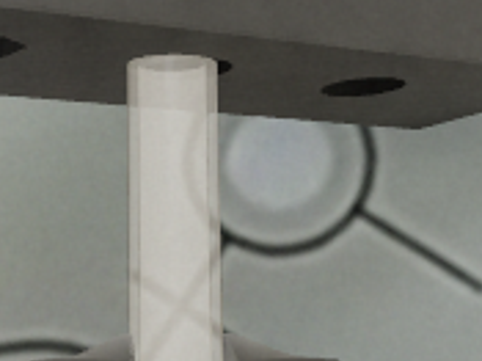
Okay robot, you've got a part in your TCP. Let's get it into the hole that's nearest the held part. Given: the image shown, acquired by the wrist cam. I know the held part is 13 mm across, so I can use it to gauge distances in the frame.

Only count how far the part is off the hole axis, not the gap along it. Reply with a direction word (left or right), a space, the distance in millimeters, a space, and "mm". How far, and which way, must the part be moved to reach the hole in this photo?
right 2 mm
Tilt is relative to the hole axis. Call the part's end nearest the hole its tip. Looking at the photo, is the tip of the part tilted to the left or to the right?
To the right.
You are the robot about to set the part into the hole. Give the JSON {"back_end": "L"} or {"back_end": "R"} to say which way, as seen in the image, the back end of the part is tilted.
{"back_end": "L"}
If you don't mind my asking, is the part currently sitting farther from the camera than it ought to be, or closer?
closer
